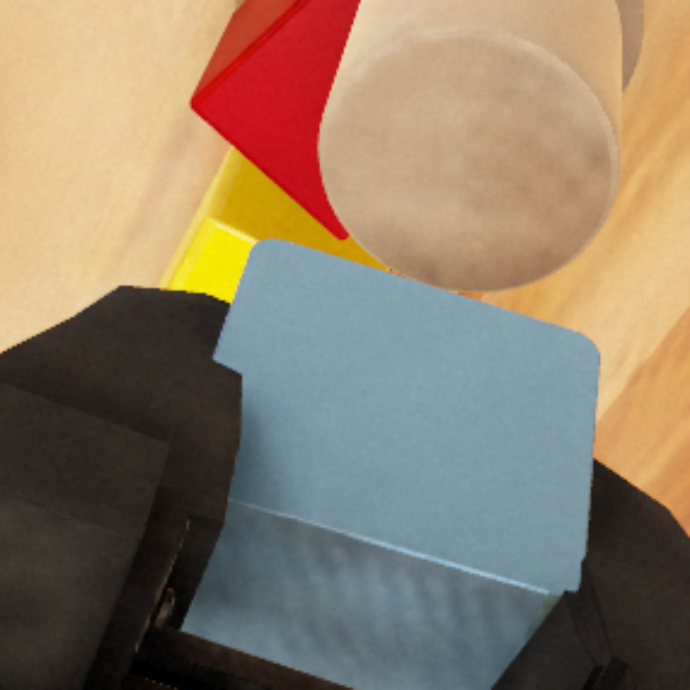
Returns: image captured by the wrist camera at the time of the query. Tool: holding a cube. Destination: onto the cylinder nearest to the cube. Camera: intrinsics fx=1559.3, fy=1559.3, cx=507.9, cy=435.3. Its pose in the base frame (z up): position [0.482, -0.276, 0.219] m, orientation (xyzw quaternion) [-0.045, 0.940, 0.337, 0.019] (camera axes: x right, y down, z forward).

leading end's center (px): x=387, y=401
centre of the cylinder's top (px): x=467, y=173
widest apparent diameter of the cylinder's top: 302 px
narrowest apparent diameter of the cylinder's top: 264 px
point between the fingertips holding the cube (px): x=357, y=492
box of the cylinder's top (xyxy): [317, 31, 618, 298]
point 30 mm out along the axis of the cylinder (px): x=434, y=363
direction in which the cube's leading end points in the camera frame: [0.09, -0.70, 0.71]
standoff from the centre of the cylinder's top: 19 mm
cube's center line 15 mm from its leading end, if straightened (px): x=364, y=513
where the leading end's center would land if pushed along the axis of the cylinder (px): x=412, y=284

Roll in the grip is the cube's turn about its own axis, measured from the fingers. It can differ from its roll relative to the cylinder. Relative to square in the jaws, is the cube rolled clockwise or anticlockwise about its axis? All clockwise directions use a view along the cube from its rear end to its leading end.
anticlockwise

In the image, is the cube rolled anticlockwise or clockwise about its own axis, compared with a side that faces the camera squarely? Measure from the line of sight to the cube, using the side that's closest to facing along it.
clockwise

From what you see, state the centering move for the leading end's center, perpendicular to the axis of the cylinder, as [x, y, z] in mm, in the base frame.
[-4.8, -13.1, 0.0]

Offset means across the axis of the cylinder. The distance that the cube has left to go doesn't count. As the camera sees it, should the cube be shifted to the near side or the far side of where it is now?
the near side

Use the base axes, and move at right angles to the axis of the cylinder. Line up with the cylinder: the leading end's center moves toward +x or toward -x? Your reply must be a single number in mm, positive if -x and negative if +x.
5

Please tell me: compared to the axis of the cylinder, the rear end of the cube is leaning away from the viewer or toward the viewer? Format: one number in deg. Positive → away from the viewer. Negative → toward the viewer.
6

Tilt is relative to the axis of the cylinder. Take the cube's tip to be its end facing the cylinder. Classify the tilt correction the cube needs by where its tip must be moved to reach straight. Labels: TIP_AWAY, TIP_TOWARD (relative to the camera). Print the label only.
TIP_AWAY

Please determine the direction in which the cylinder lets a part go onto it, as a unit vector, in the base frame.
[0.00, 0.00, -1.00]
